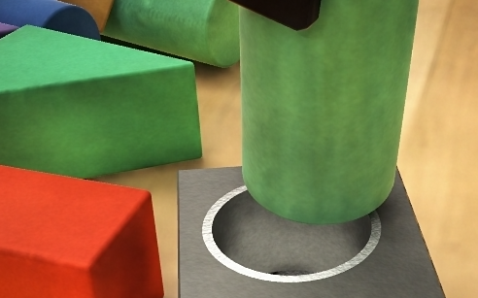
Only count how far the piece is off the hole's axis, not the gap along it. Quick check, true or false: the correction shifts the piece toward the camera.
True
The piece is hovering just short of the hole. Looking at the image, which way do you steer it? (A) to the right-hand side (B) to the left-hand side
B
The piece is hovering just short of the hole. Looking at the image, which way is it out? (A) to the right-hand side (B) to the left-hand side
A
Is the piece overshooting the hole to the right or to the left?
right
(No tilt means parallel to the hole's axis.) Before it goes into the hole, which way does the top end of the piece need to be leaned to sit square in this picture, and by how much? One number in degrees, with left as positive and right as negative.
2°
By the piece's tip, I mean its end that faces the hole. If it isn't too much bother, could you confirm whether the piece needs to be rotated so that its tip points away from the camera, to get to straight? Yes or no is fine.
No
